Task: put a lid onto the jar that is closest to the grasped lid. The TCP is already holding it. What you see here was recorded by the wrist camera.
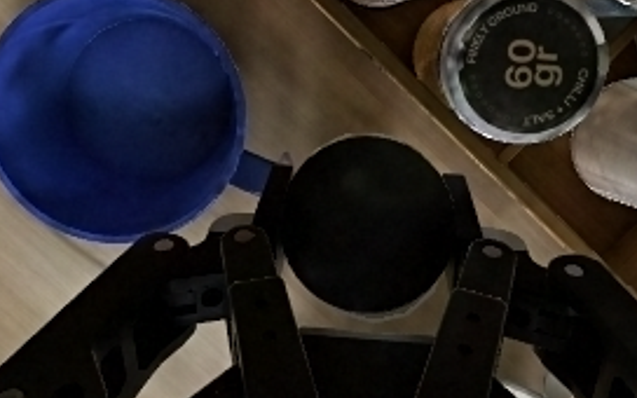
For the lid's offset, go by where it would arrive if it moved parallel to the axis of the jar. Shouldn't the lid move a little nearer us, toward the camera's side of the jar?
No
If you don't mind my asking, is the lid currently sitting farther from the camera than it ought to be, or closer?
closer
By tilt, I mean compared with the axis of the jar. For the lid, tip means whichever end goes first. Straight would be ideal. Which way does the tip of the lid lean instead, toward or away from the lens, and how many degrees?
Away from the lens, 7.5°
